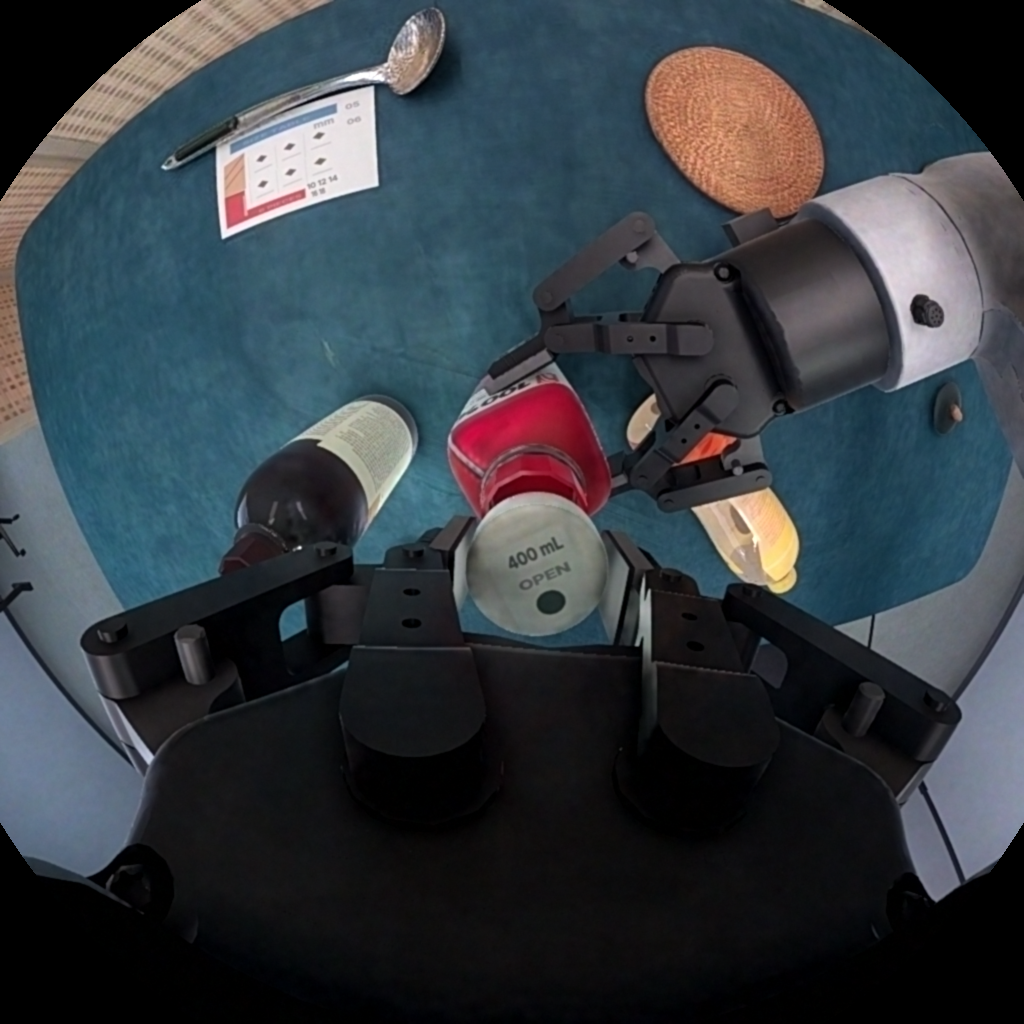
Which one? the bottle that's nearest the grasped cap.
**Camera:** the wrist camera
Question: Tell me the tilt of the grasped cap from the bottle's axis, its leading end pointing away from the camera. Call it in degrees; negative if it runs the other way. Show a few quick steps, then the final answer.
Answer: If it were straight, the grasped cap would be seen about 34° from end-on
It's seen about 19° from end-on
Its rear end leans 34 - 19 = 15° closer to the camera, so its leading end points farther from the camera
Final answer: 15
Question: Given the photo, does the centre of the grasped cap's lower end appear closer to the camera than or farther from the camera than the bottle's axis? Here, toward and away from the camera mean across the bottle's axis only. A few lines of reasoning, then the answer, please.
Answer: Leading end at [536, 554], bottle at [534, 520]
Gap along the axis ≈ 7.3 mm
Pushed straight on, it lands at [535, 542]
Its miss has a component of 22.3 px farther from the camera
Scale that way ≈ 2.64 px/mm
Offset = 22.3 / 2.64 = 8.4 mm
Final answer: farther
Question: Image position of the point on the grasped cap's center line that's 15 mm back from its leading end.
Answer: [536, 571]
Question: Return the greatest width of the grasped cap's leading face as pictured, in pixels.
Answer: 127 px
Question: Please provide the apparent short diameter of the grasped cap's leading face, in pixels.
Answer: 120 px
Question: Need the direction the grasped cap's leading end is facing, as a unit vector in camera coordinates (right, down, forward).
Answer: [0.05, -0.22, 0.97]
